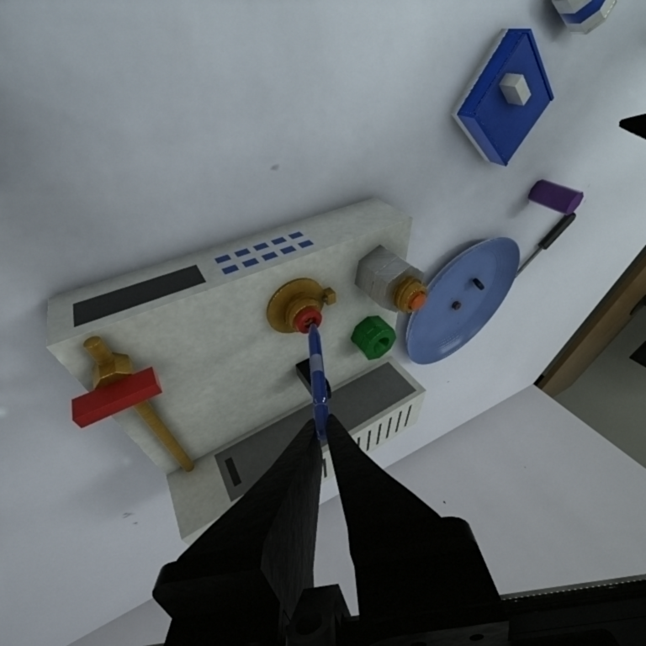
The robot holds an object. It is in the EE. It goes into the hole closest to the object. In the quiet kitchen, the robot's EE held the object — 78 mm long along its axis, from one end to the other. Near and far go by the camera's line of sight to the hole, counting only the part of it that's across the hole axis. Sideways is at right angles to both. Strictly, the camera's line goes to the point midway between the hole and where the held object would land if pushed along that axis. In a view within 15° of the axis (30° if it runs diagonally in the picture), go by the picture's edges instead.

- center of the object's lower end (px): [313, 325]

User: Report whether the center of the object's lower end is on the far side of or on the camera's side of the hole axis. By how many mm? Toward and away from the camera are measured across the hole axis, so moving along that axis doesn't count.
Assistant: camera's side, 0.2 mm
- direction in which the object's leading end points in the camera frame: [-0.09, -0.67, 0.73]
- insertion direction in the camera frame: [-0.52, -0.58, 0.63]

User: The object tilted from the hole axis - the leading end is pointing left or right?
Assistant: right

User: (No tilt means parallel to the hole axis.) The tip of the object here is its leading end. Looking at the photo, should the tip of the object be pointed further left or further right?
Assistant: It should be pointed further left.
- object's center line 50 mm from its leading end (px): [319, 389]
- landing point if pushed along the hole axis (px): [311, 323]
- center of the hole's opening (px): [311, 323]
